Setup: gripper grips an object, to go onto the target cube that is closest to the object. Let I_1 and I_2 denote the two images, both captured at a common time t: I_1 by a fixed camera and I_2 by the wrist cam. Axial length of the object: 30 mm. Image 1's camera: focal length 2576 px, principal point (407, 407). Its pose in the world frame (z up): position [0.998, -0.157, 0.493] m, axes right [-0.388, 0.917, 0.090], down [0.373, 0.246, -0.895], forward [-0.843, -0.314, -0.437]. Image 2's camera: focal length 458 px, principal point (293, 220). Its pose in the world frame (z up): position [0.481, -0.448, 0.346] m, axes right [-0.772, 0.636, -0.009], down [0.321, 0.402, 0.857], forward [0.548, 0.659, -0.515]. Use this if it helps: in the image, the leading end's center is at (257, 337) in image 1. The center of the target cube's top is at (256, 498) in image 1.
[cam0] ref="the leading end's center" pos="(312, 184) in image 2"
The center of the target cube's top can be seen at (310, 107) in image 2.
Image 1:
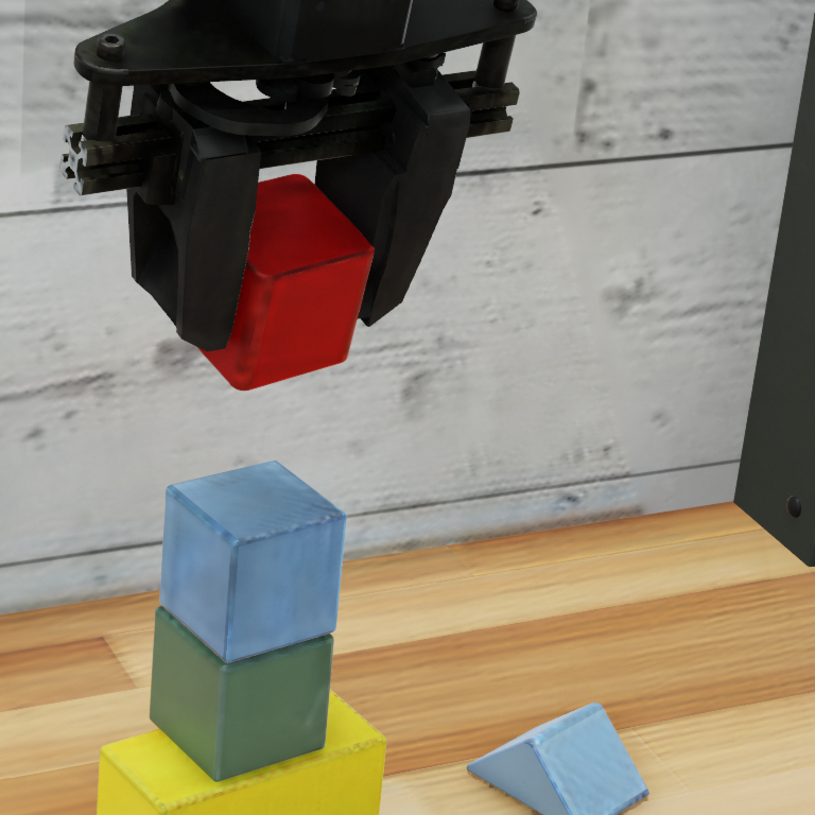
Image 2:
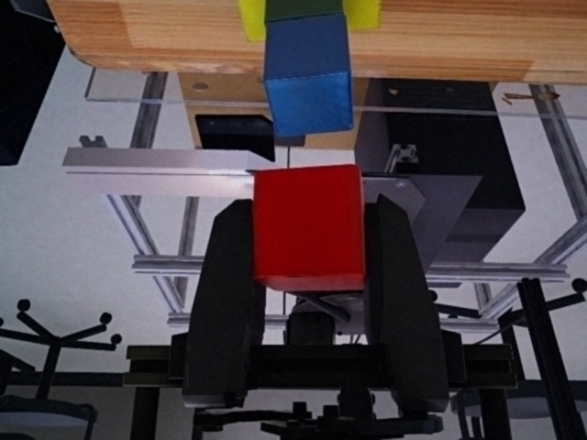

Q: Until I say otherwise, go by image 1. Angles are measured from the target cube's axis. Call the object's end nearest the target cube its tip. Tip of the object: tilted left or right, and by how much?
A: Left by 7°

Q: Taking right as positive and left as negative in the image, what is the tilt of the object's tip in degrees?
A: -7°

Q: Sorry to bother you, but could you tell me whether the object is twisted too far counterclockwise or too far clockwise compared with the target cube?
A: Counterclockwise

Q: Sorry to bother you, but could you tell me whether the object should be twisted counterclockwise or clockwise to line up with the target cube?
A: Clockwise

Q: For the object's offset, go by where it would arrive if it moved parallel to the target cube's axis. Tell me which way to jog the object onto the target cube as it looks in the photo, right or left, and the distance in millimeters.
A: Right, 2.2 millimeters

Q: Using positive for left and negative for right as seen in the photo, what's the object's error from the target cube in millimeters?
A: +2.2 mm

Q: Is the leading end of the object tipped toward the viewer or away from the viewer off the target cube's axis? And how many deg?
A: 14° away

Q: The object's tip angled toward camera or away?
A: away

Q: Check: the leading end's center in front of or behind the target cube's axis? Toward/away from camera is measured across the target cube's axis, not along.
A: Behind

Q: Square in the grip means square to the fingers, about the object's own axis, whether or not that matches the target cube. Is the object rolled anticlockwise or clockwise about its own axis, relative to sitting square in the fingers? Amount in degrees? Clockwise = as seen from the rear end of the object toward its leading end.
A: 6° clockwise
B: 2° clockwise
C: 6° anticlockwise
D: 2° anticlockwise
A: C
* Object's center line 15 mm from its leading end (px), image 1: (270, 281)
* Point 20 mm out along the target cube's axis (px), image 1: (262, 415)
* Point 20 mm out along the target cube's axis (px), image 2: (311, 152)
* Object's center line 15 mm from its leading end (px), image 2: (312, 233)
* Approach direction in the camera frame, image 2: [0.01, -0.86, 0.51]
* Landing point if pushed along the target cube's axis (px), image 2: (311, 97)
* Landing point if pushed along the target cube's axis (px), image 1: (246, 488)
